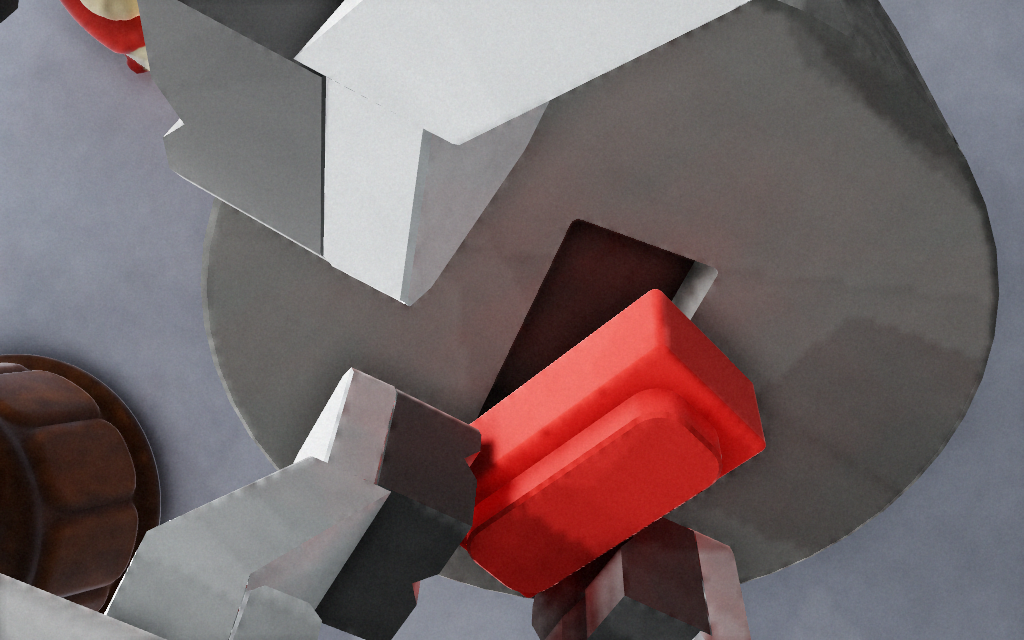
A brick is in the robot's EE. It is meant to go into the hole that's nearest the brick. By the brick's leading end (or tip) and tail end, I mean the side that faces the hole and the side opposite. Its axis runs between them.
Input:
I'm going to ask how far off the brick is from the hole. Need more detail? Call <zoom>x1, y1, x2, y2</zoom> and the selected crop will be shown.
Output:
<zoom>300, 60, 830, 590</zoom>
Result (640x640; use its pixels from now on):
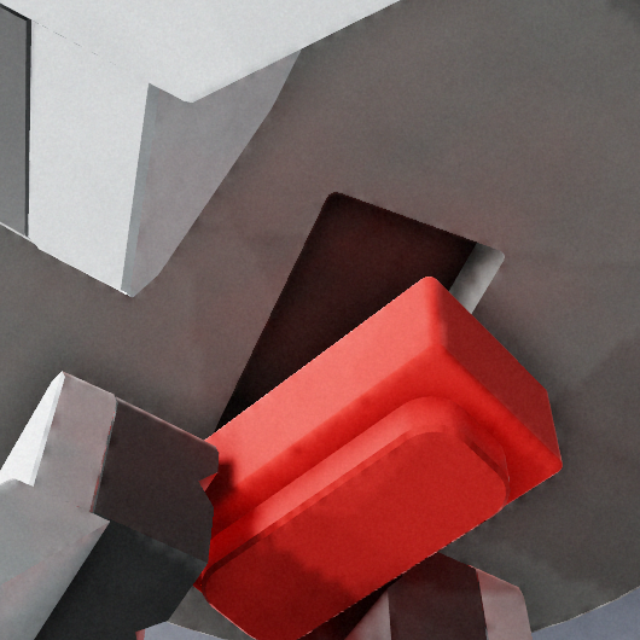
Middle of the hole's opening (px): [347, 355]
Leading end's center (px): [348, 434]
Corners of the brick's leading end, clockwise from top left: [158, 474], [429, 272], [551, 393], [279, 574]
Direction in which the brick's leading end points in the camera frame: [0.05, -0.53, 0.84]
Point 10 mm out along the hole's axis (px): [346, 426]
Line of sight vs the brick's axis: 37°
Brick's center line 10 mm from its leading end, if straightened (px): [347, 516]
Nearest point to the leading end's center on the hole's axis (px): [346, 429]
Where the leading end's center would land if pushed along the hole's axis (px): [350, 360]
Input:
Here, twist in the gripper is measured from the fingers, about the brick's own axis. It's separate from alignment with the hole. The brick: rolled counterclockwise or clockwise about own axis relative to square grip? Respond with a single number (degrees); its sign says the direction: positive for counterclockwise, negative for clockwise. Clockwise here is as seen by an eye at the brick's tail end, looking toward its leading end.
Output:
-17
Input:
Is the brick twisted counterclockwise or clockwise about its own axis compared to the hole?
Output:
Clockwise
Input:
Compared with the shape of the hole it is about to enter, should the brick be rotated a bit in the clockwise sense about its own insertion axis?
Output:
No
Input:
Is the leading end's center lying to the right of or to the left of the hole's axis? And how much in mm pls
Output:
Right, 0.3 mm
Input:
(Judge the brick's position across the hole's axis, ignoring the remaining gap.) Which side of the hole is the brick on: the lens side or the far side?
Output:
the far side
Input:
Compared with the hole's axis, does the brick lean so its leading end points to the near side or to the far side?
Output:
Far side
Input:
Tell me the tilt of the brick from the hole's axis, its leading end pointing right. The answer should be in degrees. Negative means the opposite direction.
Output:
-1
